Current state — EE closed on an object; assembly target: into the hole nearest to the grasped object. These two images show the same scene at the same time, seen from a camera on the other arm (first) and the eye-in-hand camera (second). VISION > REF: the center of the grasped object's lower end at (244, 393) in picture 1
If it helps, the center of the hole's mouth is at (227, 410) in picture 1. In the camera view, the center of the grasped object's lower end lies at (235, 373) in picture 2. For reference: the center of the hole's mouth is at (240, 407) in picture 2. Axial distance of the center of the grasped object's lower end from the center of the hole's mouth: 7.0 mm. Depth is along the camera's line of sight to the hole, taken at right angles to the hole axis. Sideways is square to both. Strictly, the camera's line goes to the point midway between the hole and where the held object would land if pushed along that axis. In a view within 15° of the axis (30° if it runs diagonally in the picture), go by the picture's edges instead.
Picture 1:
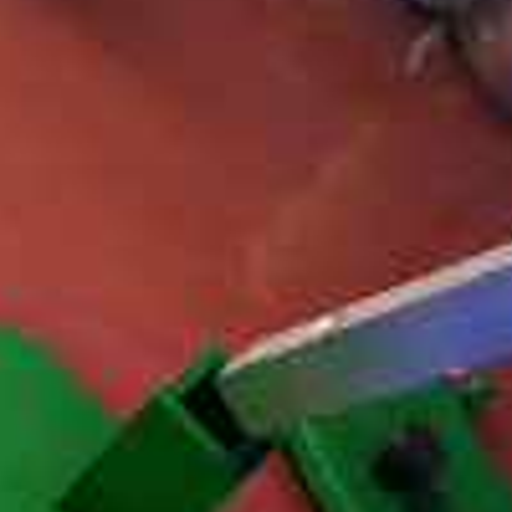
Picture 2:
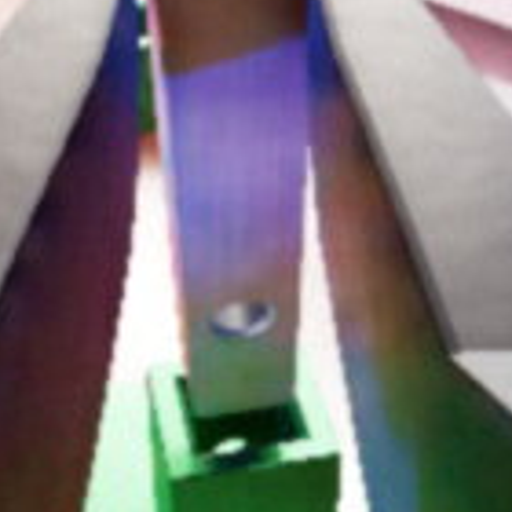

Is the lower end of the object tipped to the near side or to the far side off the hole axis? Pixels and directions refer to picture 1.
far side
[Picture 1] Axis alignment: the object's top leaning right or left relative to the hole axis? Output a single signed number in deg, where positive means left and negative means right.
-18
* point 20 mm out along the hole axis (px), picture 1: (282, 355)
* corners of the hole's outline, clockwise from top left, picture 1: (179, 400), (218, 364), (273, 420), (237, 457)
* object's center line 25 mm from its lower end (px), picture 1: (339, 360)
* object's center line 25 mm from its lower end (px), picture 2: (233, 280)
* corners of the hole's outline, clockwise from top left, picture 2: (177, 378), (282, 363), (306, 437), (194, 454)
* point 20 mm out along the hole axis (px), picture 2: (239, 303)
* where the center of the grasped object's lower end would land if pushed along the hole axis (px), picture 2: (235, 408)
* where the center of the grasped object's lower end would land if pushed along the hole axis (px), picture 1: (226, 412)
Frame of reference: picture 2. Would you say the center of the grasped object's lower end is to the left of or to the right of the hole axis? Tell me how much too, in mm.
0.6 mm left
